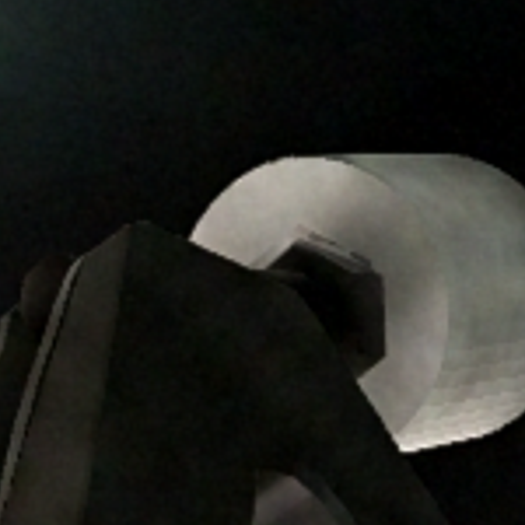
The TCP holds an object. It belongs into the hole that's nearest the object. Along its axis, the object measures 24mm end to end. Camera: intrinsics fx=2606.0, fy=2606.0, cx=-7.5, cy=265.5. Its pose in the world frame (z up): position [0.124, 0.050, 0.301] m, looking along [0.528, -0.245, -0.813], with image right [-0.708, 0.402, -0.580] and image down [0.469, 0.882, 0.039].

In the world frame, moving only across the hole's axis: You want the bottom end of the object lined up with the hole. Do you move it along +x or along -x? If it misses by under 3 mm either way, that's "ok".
ok

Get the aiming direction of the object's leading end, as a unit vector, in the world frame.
[-0.12, 0.15, -0.98]

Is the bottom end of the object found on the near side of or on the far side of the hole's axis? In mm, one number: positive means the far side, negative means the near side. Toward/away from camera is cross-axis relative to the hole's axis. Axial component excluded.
-2.7

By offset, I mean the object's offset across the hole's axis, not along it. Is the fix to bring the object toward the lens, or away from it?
Away from the lens, 2.7 mm.

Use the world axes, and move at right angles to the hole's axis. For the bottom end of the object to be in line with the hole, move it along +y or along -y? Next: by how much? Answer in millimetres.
1.7 mm -y

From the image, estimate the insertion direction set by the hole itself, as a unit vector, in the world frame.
[0.00, 0.00, -1.00]

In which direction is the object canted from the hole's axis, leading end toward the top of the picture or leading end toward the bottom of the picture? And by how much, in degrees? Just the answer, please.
6° down

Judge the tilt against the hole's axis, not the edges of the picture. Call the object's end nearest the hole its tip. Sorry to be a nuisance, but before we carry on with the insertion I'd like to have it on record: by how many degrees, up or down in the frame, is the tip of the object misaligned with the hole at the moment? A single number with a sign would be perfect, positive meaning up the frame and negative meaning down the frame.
-6°

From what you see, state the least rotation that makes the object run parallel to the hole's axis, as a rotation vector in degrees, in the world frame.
[-9, -7, 0]

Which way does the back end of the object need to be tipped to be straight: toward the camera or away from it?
The back end needs to be tipped toward the camera.

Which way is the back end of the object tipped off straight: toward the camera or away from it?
The back end is tipped away from the camera.
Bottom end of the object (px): [336, 320]
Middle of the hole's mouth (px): [307, 311]
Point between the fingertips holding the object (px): [149, 318]
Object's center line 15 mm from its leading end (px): [164, 314]
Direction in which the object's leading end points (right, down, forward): [0.72, 0.04, 0.70]
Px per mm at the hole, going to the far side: 14.8
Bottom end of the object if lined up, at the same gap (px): [294, 313]
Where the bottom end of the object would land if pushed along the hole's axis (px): [349, 319]
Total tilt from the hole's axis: 11°
